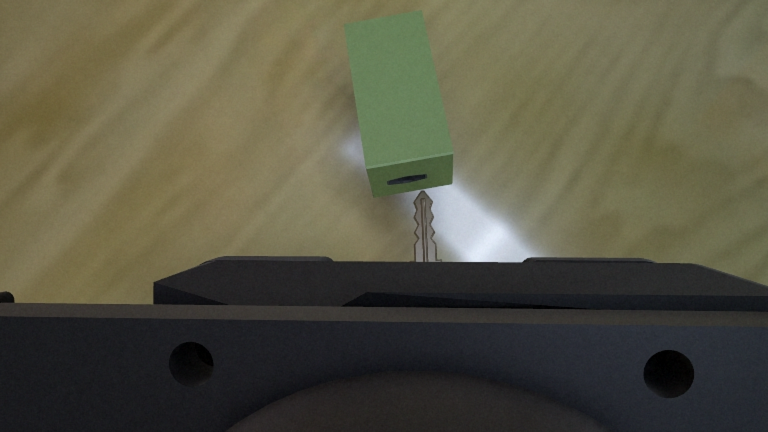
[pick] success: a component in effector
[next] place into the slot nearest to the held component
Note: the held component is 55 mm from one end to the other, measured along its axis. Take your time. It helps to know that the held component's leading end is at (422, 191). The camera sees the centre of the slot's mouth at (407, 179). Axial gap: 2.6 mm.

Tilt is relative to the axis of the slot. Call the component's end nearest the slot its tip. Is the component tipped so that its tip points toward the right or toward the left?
Its tip points toward the right.
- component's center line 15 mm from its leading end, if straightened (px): (433, 245)

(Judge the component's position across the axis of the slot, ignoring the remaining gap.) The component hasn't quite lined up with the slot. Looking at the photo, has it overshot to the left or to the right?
It has overshot to the right.
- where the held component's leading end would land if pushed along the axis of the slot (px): (420, 182)

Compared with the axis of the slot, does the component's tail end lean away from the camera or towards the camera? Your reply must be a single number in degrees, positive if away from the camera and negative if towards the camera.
+7

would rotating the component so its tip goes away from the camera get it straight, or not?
yes

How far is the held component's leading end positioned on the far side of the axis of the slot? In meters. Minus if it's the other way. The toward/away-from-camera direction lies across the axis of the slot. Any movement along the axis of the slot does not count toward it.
+0.0028

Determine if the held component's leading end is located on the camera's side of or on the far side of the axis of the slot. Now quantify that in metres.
far side, 0.0028 m
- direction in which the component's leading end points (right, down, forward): [-0.03, -0.96, 0.28]
